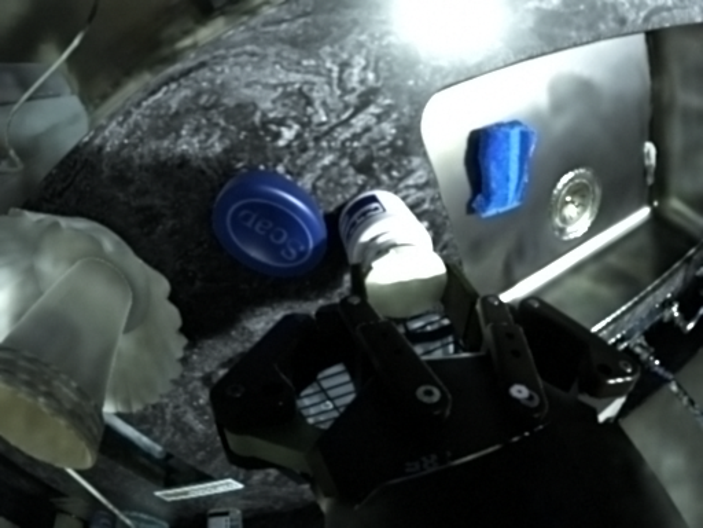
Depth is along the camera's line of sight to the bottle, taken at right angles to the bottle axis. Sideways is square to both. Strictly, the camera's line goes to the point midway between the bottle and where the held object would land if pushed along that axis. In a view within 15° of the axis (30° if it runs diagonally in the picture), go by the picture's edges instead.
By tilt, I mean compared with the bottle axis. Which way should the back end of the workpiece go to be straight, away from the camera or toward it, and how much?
Toward the camera, 3 degrees.

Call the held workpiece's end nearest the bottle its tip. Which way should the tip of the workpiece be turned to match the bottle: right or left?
Left

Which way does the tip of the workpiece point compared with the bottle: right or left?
Right

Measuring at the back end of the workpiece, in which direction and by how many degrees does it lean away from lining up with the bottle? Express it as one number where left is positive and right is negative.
+11°
